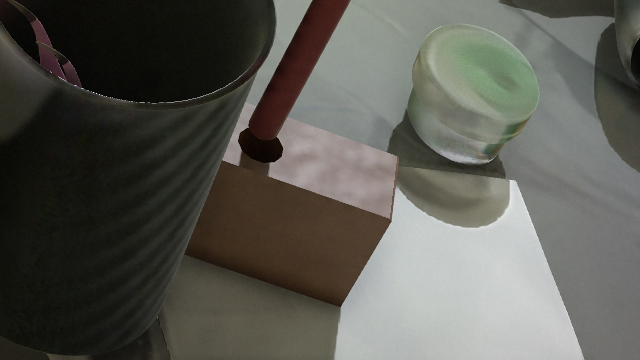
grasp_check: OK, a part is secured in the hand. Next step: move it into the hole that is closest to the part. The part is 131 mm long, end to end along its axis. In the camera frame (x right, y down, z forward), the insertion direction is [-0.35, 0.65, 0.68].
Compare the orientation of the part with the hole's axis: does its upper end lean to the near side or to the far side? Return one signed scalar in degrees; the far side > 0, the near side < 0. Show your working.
Leading end at [261, 130]
30 mm back along its center line: [301, 57]
If it were straight, that would be at [298, 55]
The difference has a component of 0.6 px to the near side
At about 2.41 px/mm, that's 0.6 / 2.41 = 0.2 mm
Its upper end leans asin(0.2 / 30) = 0° that way
Answer: 0

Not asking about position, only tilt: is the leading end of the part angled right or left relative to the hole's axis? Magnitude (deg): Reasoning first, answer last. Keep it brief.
Leading end at [261, 130]
30 mm back along its center line: [301, 57]
If it were straight, that would be at [298, 55]
The difference has a component of 2.7 px right
At about 3.78 px/mm, that's 2.7 / 3.78 = 0.7 mm
Its upper end leans asin(0.7 / 30) = 1° that way, so its leading end points left
Answer: left, 1°

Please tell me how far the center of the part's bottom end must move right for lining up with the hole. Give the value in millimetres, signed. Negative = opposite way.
1.5

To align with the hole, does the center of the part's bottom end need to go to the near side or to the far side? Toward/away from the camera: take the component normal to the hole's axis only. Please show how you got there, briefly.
Leading end at [261, 130], hole at [260, 144]
Gap along the axis ≈ 1.2 mm
Pushed straight in, it lands at [260, 133]
Its miss has a component of 9.9 px to the far side
Scale that way ≈ 2.45 px/mm
Offset = 9.9 / 2.45 = 4.0 mm
Answer: near side
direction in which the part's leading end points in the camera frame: [-0.37, 0.63, 0.68]
